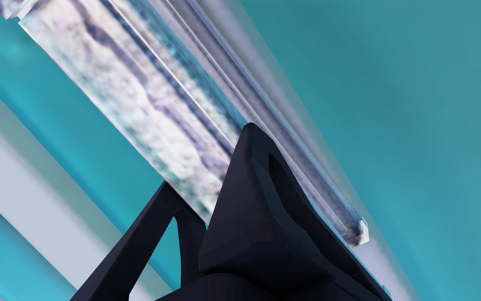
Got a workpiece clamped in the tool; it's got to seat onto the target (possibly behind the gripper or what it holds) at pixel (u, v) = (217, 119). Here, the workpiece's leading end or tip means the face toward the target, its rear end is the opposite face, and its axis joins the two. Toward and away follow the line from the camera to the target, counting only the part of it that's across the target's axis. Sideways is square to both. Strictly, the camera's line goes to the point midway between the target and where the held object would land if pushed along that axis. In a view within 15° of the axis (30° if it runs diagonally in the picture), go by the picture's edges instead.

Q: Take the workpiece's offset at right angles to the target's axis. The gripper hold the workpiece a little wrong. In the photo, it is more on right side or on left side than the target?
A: Right side
